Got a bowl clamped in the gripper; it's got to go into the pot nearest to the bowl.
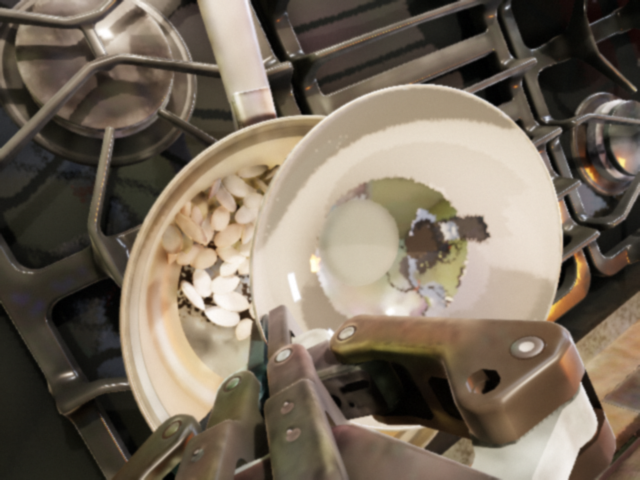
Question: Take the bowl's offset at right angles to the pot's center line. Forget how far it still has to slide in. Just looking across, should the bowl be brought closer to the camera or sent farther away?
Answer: closer
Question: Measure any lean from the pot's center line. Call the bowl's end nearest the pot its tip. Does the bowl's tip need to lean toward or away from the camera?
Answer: It needs to lean toward the camera.
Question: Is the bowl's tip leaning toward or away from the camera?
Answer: It's leaning away from the camera.
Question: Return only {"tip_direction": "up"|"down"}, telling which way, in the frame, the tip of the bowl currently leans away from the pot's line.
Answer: {"tip_direction": "up"}
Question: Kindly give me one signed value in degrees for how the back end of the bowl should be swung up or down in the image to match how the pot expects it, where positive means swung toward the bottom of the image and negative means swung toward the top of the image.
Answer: -9°
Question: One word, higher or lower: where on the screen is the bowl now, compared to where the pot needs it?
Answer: higher
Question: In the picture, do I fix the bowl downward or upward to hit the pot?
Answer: Fix it downward in the picture.
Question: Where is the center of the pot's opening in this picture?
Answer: [329, 307]
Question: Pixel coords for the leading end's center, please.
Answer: [358, 243]
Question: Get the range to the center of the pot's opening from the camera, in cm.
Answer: 21.7 cm
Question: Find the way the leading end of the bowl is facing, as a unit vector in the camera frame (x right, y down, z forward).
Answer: [-0.31, -0.13, 0.94]
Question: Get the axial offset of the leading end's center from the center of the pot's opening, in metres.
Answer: 0.0063 m
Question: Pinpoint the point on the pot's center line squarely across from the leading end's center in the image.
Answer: [334, 308]
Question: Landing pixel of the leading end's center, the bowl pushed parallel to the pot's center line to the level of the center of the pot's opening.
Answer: [352, 243]
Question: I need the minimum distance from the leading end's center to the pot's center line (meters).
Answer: 0.0325 m
